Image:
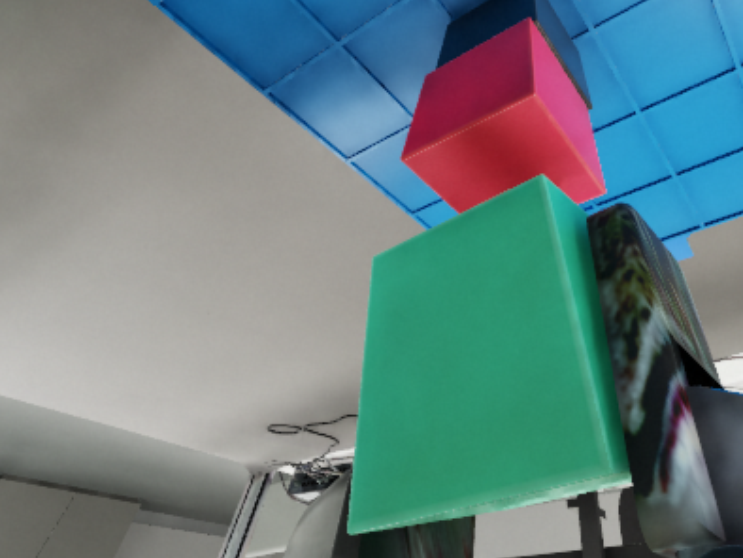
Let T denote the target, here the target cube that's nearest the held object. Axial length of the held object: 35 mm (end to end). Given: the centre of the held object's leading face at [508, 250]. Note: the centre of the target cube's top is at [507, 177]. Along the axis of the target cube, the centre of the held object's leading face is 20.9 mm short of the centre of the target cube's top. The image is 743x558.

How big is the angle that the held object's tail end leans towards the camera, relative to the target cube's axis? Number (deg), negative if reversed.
-8.1
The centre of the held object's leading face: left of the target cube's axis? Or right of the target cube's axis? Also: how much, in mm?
Right, 0.6 mm
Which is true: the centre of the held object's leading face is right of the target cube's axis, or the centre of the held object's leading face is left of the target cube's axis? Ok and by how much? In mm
Right, 0.6 mm
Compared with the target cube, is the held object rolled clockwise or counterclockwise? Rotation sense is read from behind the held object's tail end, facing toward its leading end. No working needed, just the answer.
Counterclockwise
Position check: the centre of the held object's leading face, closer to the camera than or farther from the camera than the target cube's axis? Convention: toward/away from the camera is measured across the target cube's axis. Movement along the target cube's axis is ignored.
Closer
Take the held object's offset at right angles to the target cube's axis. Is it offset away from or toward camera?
Toward
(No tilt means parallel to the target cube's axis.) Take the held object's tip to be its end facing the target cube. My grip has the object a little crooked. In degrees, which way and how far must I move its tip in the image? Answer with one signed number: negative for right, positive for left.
-8.2°
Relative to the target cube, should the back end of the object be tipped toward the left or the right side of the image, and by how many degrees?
Toward the left side, 8.2 degrees
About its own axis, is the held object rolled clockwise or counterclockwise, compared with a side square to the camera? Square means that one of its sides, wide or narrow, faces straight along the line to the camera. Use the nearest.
Counterclockwise
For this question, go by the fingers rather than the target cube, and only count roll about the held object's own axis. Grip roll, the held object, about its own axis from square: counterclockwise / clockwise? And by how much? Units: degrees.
Clockwise, 1.3 degrees
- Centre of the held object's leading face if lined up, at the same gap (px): [505, 257]
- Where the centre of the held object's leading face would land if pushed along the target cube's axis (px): [509, 171]
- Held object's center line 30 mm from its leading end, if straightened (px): [507, 446]
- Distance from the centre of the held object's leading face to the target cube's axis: 2.2 mm
